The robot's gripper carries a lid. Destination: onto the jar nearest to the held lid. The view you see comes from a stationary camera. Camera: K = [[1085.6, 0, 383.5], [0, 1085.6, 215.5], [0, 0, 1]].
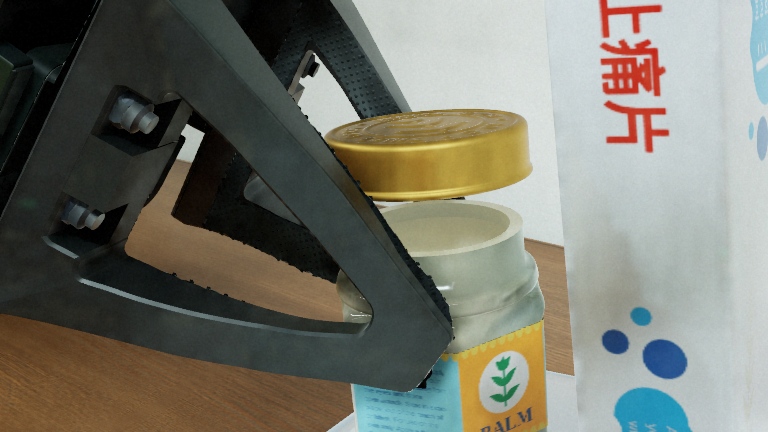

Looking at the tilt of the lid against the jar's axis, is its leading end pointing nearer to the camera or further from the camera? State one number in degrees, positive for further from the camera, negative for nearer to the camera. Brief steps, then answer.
Leading end at (428, 177)
10 mm back along its center line: (424, 127)
If it were straight, that would be at (424, 127)
The difference has a component of 0.7 px further from the camera
At about 1.16 px/mm, that's 0.7 / 1.16 = 0.6 mm
Its upper end leans asin(0.6 / 10) = 3° that way, so its leading end points nearer to the camera
=> -3

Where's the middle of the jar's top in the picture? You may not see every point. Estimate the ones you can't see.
(432, 225)

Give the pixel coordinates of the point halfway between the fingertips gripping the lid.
(466, 296)

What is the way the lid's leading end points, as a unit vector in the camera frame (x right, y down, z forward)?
[0.09, 0.97, 0.24]

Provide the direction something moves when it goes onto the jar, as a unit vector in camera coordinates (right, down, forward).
[0.09, 0.95, 0.30]

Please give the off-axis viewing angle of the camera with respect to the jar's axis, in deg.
72°

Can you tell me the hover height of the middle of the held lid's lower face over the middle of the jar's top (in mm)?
9.8 mm

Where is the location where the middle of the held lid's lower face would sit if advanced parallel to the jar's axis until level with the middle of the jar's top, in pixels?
(432, 226)

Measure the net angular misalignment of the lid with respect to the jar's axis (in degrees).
3°
